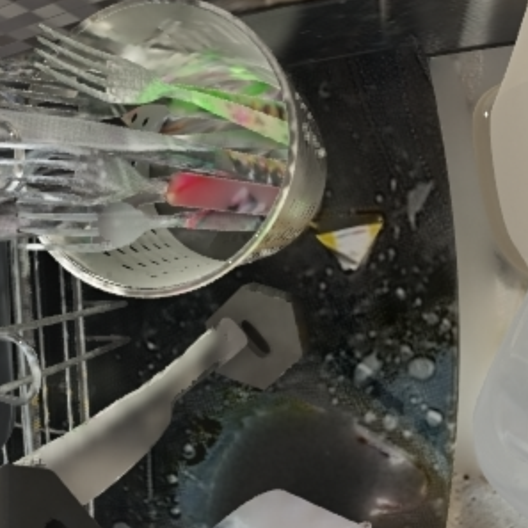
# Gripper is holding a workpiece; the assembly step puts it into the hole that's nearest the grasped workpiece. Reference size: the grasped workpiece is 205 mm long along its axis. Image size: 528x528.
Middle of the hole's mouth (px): (253, 339)
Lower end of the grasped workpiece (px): (237, 328)
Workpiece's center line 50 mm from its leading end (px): (211, 352)
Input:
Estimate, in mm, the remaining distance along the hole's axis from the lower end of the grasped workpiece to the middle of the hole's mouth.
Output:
Can't tell exactly at this size: roughly 2 to 33 mm. A closer look would settle it.
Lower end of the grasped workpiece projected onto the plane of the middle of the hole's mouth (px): (243, 325)
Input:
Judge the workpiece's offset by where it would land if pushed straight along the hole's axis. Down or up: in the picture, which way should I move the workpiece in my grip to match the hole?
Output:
down
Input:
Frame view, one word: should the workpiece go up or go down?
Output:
down
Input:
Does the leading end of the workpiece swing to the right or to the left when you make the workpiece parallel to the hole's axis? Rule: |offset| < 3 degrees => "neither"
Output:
neither
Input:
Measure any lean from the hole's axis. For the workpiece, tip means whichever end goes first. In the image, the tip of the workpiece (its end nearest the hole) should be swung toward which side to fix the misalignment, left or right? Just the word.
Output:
right
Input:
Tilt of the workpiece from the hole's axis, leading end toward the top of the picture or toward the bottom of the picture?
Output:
Up
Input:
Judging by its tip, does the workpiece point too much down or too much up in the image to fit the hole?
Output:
up
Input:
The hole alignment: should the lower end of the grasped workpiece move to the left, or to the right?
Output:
Right
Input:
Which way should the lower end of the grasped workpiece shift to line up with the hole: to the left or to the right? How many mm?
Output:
Right, 5.8 mm
